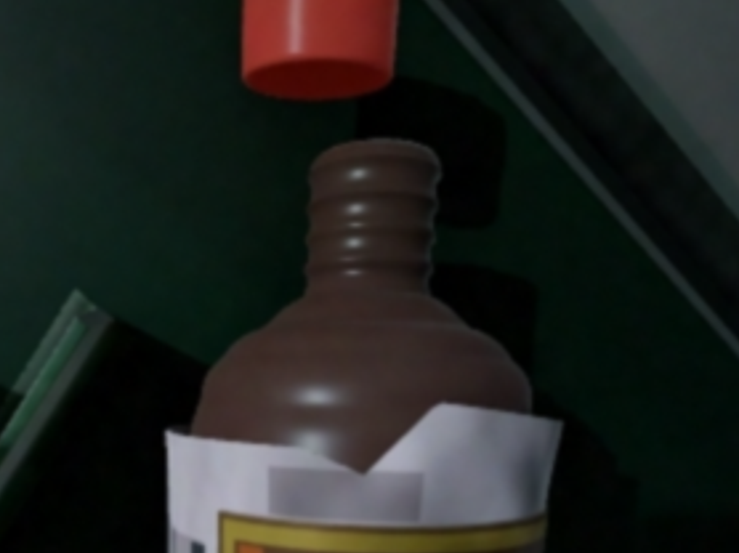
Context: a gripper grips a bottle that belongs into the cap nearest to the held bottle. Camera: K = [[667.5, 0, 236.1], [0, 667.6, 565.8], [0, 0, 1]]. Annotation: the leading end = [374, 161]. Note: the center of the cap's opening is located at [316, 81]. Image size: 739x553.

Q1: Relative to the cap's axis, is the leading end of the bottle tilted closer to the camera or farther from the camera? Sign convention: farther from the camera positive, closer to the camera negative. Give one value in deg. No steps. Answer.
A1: 9
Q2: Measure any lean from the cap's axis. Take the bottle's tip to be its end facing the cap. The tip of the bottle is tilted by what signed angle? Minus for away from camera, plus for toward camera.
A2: -9°
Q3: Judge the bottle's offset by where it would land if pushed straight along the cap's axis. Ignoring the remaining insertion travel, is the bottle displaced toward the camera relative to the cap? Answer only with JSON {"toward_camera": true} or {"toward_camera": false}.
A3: {"toward_camera": true}
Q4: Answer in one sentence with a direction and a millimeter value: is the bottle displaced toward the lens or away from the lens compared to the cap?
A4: It is displaced 4.2 mm toward the lens.
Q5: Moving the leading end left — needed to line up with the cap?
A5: Yes
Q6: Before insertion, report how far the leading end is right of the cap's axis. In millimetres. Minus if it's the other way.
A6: 11.5
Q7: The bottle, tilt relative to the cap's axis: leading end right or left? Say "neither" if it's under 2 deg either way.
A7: neither
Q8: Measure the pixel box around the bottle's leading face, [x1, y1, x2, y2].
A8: [310, 137, 439, 181]
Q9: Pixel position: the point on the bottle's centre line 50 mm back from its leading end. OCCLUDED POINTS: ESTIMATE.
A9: [357, 436]
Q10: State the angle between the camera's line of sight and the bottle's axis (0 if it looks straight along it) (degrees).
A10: 73 deg
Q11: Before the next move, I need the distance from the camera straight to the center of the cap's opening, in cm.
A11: 15.3 cm
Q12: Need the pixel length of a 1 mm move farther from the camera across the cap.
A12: 1.5
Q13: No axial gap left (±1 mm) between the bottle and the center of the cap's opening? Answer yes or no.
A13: No
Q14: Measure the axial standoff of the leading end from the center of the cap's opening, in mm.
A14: 13.4 mm
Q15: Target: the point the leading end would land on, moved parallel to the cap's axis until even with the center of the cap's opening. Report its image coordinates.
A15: [381, 73]
